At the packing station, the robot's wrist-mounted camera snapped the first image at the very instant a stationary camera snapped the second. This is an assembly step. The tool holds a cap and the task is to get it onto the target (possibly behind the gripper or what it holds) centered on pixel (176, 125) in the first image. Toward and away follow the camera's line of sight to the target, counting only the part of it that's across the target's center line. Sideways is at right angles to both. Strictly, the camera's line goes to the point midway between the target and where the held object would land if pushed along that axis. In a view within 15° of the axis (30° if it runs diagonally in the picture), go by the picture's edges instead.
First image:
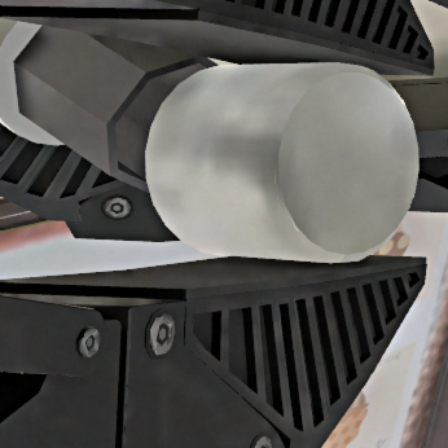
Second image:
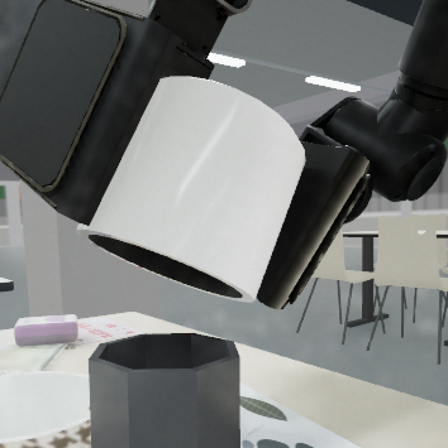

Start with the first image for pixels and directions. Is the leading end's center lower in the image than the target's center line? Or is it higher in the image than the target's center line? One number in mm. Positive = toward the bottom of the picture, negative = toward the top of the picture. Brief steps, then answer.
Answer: Leading end at (232, 160), target at (176, 125)
Gap along the axis ≈ 13.4 mm
Pushed straight on, it lands at (177, 123)
Its miss has a component of 1.5 px toward the top of the picture
Scale that way ≈ 6.43 px/mm
Offset = 1.5 / 6.43 = 0.2 mm
So: -0.2

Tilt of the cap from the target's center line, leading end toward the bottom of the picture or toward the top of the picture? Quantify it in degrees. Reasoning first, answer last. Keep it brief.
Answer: Leading end at (232, 160)
20 mm back along its center line: (325, 162)
If it were straight, that would be at (321, 218)
The difference has a component of 48.5 px toward the top of the picture
At about 6.79 px/mm, that's 48.5 / 6.79 = 7.1 mm
Its back end leans asin(7.1 / 20) = 21° that way, so its leading end points toward the bottom of the picture
So: down, 21°

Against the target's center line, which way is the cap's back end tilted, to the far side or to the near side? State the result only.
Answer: near side
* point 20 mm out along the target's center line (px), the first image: (261, 180)
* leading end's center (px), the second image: (165, 268)
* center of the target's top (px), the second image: (165, 349)
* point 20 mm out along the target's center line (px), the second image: (163, 227)
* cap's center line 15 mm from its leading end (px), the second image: (198, 184)
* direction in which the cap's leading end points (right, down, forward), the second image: [-0.36, 0.92, -0.13]
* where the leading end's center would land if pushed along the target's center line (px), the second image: (167, 349)
